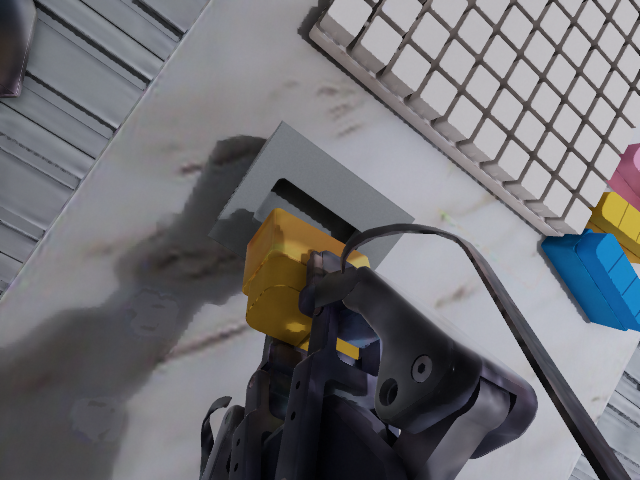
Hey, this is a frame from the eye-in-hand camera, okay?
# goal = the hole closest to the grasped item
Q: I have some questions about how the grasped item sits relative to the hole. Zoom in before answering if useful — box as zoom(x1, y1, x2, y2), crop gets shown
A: zoom(250, 120, 440, 310)
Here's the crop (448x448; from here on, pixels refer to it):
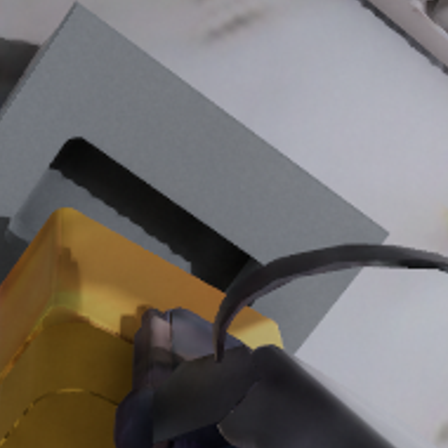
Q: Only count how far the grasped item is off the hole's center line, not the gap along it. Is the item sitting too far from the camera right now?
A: Yes
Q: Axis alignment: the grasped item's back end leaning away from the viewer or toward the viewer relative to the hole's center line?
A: away
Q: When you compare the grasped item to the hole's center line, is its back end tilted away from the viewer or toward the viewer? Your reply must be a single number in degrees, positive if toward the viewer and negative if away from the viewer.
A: -18
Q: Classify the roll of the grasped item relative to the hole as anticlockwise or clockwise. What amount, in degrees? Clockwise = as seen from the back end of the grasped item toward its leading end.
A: 2° anticlockwise
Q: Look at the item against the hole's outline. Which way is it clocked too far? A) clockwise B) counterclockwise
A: B
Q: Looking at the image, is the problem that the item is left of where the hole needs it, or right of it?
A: It's left of it.
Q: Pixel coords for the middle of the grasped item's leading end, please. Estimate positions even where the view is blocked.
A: (139, 314)
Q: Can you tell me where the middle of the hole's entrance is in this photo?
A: (139, 256)
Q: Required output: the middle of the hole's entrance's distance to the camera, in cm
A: 23.5 cm
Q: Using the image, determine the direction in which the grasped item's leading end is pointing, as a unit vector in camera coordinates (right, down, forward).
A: [-0.07, -0.56, 0.83]
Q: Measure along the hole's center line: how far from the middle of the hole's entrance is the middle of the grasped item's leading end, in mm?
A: Unclear from nearly end-on: about 10 to 35 mm. A side view would help.
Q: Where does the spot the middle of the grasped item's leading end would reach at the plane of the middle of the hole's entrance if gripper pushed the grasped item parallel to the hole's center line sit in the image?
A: (136, 283)
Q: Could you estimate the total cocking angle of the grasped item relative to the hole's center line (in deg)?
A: 18
